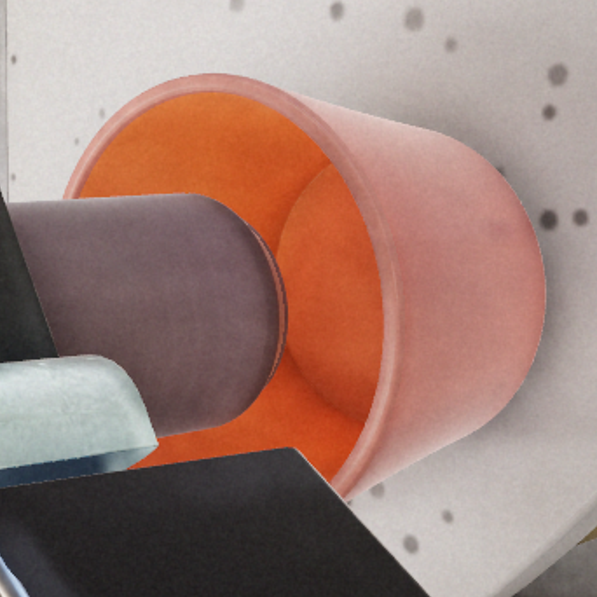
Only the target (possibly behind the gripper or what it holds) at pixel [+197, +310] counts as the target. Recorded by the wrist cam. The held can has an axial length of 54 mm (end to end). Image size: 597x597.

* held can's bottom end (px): [213, 308]
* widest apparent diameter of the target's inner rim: 437 px
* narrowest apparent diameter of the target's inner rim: 322 px
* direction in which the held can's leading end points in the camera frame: [0.84, -0.08, 0.54]
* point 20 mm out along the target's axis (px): [77, 324]
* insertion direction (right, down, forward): [0.80, -0.07, 0.59]
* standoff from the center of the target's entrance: 3.3 mm
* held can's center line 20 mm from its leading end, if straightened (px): [89, 322]
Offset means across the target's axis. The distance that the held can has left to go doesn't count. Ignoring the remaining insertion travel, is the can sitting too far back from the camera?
No.
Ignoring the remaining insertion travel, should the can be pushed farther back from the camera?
Yes.
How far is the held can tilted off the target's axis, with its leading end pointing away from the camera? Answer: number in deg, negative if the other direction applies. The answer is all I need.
-3
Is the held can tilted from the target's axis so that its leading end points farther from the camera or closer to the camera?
closer
